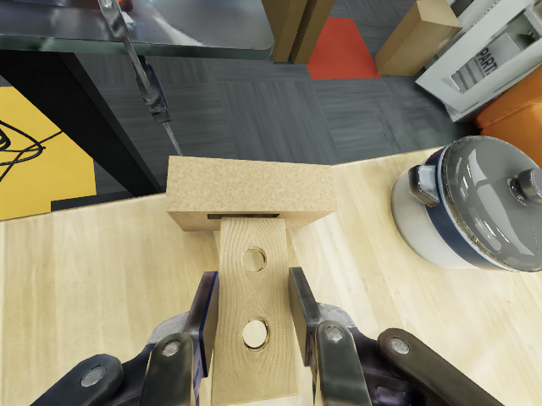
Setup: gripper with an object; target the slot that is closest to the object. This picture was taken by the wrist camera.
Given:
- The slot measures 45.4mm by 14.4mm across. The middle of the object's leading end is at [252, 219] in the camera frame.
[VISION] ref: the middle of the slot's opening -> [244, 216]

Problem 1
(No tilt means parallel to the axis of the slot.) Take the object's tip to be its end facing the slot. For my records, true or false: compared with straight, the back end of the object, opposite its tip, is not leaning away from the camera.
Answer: True
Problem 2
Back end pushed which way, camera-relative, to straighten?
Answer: Away from the camera.
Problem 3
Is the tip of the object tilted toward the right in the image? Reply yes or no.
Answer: yes
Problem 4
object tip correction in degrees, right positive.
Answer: -2
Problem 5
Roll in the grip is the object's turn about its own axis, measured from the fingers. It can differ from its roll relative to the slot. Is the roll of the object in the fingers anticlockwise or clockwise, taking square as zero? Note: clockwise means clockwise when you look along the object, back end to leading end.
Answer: clockwise
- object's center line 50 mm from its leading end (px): [254, 305]
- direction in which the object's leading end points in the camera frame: [-0.05, -0.90, 0.43]
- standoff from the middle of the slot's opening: 2.1 mm
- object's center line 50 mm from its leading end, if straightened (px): [256, 304]
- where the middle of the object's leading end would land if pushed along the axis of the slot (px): [252, 216]
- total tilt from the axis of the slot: 9 degrees
